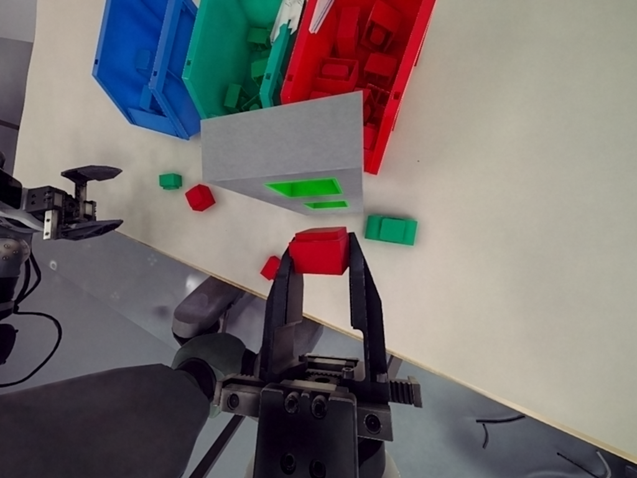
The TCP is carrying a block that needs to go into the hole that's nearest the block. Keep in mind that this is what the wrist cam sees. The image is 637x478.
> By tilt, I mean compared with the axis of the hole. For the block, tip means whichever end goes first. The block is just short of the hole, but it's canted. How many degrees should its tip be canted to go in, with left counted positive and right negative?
-5°

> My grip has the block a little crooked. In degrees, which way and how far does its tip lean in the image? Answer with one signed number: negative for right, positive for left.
5°

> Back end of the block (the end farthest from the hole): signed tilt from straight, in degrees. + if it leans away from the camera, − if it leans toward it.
8°

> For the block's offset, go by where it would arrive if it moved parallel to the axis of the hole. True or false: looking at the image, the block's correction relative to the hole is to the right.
False

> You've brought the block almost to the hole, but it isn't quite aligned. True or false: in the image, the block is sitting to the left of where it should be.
False

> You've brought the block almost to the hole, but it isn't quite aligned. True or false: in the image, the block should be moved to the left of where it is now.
True
